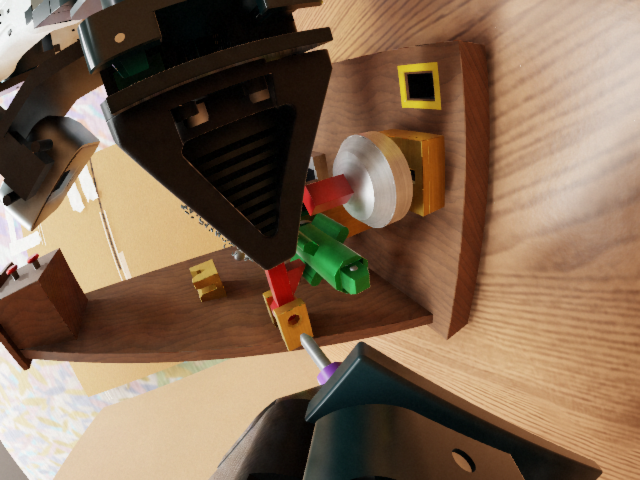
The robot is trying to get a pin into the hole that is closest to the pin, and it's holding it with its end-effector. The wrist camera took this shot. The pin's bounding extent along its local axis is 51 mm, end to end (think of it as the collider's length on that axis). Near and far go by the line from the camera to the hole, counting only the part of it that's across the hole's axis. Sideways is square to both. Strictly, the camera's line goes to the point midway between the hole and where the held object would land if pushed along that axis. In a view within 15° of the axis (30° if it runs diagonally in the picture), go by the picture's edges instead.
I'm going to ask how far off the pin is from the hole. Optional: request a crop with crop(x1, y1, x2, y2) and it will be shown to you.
crop(260, 290, 360, 390)
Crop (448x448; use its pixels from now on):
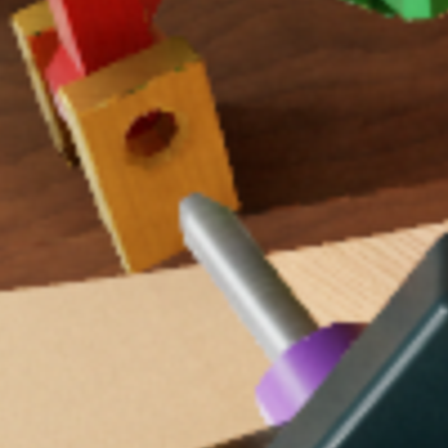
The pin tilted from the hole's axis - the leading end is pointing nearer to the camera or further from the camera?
Nearer
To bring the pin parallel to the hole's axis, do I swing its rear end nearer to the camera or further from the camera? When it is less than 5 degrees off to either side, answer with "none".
Nearer
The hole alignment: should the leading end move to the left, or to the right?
Right
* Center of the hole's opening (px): x=154, y=137
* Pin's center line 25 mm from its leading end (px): x=313, y=367
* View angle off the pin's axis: 54 degrees
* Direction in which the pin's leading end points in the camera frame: [-0.51, -0.45, 0.73]
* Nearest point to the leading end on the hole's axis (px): x=200, y=198
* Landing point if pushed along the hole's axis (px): x=145, y=140
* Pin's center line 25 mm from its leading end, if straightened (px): x=305, y=352
